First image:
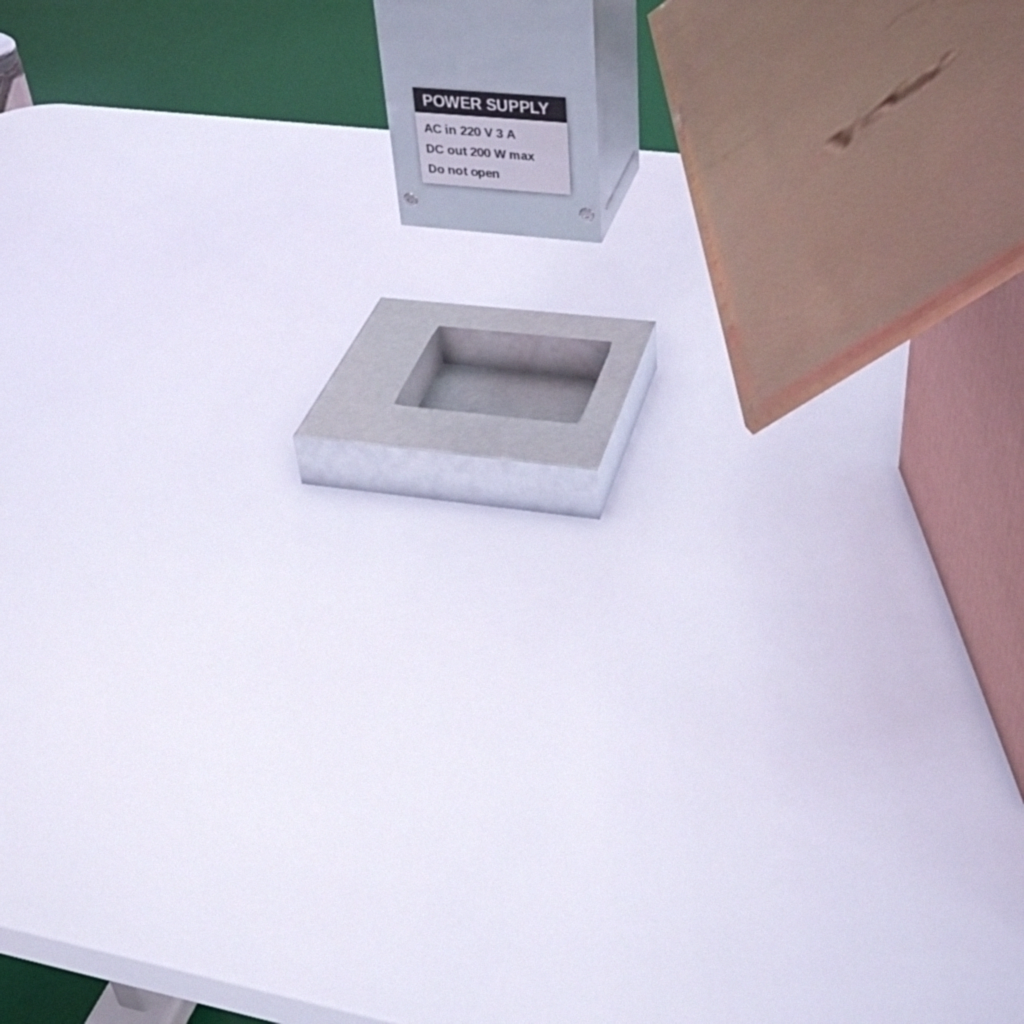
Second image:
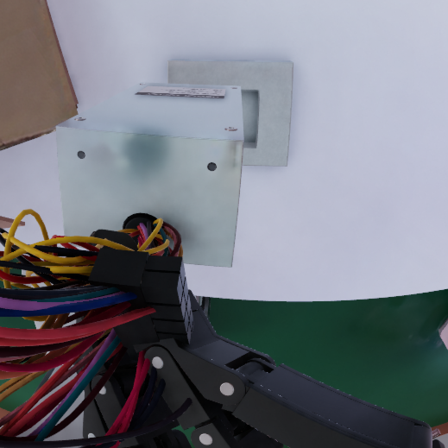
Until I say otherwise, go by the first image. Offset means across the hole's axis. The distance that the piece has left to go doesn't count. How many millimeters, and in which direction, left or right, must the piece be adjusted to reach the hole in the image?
14 mm, left
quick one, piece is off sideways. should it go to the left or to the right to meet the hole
to the left
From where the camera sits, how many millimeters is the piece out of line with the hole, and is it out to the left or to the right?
14 mm, to the right
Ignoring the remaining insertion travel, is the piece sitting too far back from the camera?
No.
